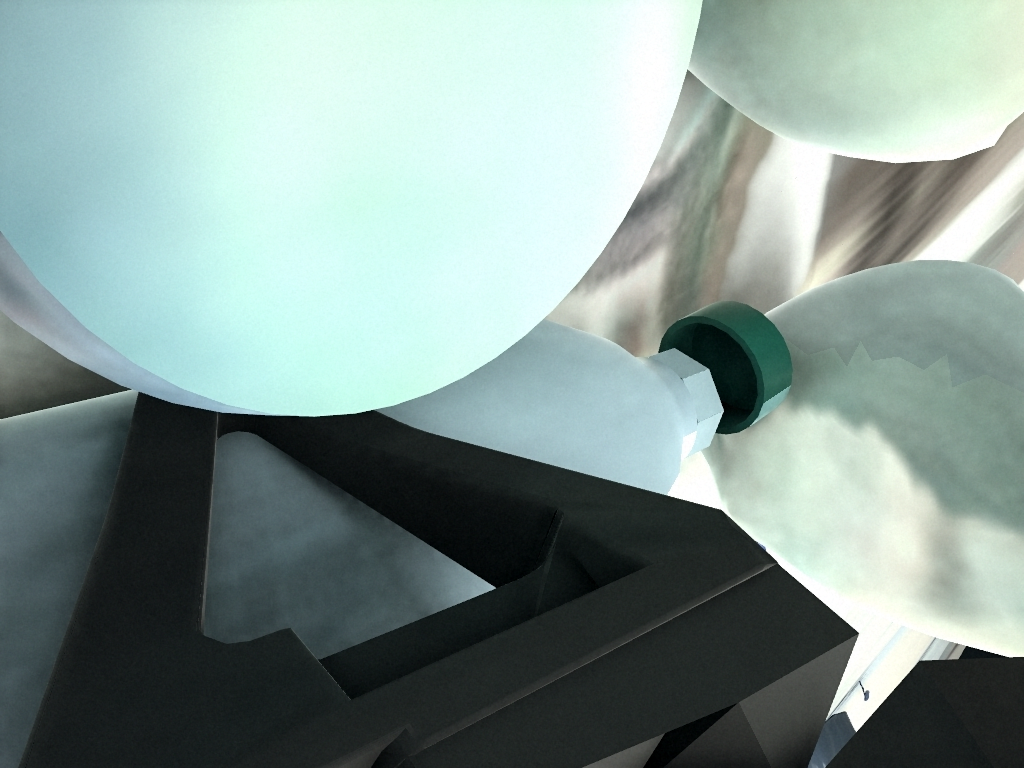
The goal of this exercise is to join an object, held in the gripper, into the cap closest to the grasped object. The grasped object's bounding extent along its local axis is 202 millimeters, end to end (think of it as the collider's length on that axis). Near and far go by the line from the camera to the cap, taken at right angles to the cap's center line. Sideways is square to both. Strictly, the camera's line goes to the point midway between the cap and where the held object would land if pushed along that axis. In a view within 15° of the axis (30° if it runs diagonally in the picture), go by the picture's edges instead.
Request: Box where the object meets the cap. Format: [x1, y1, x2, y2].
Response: [470, 160, 860, 550]
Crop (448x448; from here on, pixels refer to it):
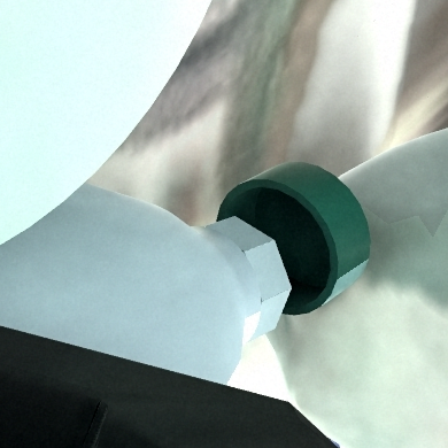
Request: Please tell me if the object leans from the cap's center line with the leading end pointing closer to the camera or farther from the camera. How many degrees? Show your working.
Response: Leading end at (236, 277)
50 mm back along its center line: (82, 341)
If it were straight, that would be at (77, 373)
The difference has a component of 17.9 px closer to the camera
At about 2.77 px/mm, that's 17.9 / 2.77 = 6.5 mm
Its rear end leans asin(6.5 / 50) = 7° that way, so its leading end points farther from the camera
Answer: farther, 7 deg
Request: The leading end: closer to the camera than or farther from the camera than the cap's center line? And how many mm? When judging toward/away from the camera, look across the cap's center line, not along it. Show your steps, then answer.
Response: Leading end at (236, 277), cap at (273, 248)
Gap along the axis ≈ 11.9 mm
Pushed straight in, it lands at (267, 258)
Its miss has a component of 10.0 px farther from the camera
Scale that way ≈ 3.15 px/mm
Offset = 10.0 / 3.15 = 3.2 mm
Answer: farther, 3.2 mm
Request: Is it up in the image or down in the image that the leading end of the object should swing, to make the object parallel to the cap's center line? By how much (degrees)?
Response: up, 5 deg
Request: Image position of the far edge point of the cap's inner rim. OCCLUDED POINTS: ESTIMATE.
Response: (234, 272)
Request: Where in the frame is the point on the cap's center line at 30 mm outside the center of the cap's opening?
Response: (189, 298)
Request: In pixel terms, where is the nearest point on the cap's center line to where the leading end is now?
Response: (241, 267)
